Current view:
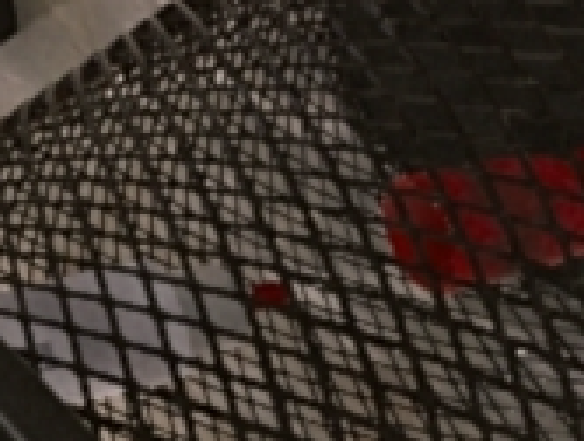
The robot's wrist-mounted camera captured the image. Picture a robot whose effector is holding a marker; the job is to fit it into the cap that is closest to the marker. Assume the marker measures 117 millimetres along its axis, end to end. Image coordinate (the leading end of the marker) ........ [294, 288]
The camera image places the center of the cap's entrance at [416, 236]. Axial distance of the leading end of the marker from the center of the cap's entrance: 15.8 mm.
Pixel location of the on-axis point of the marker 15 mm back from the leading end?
[161, 318]
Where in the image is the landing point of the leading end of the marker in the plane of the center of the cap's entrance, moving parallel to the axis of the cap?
[445, 256]
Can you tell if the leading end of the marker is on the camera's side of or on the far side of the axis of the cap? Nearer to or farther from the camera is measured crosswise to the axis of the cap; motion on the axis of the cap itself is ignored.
Camera's side
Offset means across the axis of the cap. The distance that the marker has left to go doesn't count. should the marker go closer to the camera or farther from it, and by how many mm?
farther from the camera, 4.4 mm
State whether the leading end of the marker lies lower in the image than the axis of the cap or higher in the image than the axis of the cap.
Lower
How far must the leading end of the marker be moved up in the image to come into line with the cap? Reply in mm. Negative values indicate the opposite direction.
2.8
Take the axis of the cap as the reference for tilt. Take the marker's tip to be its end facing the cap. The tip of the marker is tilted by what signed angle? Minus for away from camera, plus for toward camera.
-7°
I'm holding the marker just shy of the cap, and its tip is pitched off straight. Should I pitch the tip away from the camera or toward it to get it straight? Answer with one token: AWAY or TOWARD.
TOWARD
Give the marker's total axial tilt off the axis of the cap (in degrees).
7
